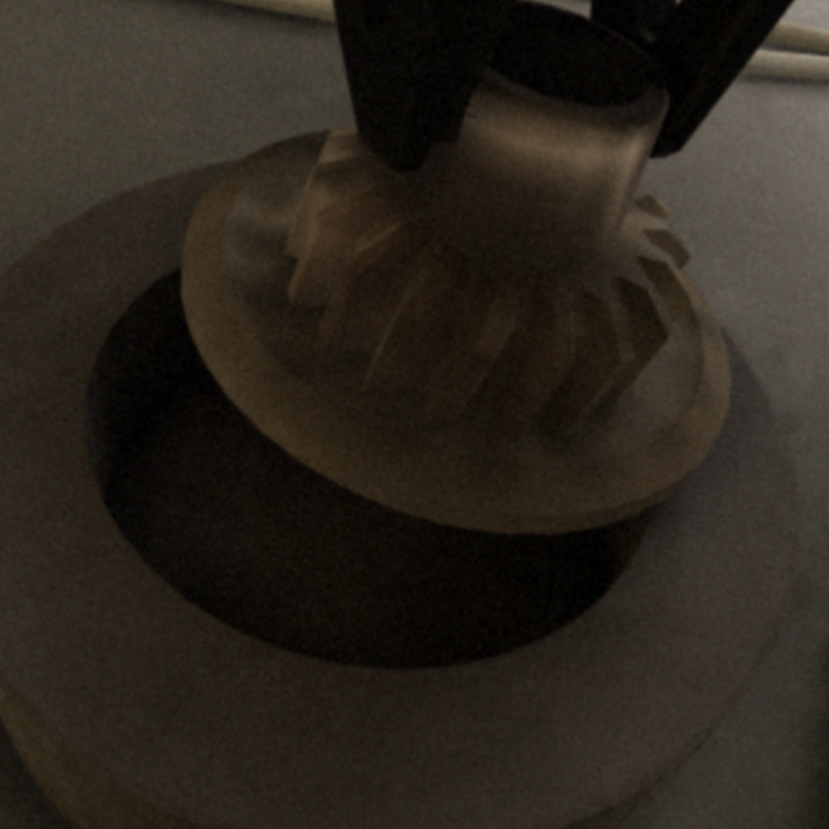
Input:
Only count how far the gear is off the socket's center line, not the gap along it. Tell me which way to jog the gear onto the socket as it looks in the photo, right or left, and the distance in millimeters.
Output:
Left, 9.3 millimeters
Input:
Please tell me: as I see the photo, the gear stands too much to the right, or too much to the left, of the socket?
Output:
Too much to the right
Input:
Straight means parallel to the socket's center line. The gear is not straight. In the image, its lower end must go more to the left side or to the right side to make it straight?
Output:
right
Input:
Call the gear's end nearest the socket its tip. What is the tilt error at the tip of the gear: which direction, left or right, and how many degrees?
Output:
Left, 6°
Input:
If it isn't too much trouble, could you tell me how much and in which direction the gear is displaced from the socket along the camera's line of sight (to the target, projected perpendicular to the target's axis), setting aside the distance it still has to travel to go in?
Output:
12.3 mm away from the camera
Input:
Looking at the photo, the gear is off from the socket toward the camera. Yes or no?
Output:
No
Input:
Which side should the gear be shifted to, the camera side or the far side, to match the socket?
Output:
The camera side, 12.3 mm.
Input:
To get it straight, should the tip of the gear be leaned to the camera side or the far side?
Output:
Lean it 2° to the far side.
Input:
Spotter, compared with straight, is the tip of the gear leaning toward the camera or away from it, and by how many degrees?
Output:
Toward the camera, 2°
